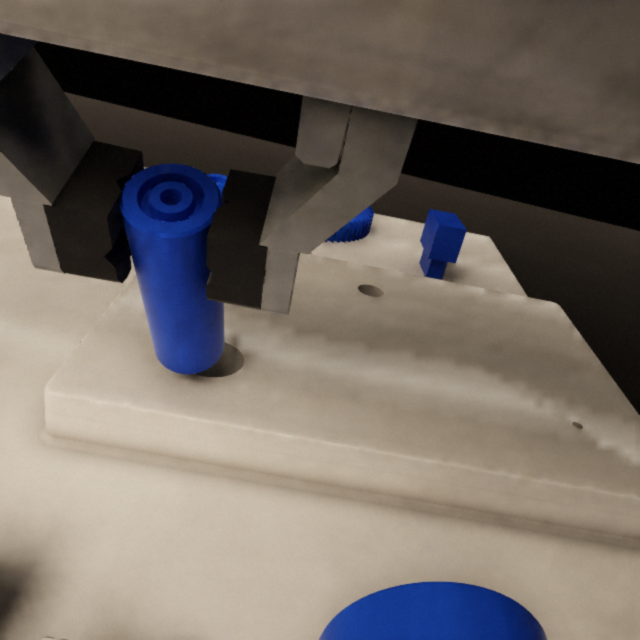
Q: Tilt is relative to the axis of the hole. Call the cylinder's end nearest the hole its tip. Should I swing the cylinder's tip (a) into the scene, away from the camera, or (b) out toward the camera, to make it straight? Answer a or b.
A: b
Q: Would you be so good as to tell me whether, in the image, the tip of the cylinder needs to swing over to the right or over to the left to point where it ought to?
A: It needs to swing 5° over to the left.
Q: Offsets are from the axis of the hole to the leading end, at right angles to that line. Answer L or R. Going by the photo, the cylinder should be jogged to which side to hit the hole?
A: R
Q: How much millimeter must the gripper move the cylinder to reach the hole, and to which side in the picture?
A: 5 mm to the right
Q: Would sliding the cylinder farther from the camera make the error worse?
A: No
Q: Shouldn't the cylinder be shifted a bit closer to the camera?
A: No
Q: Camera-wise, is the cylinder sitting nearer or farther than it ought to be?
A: nearer
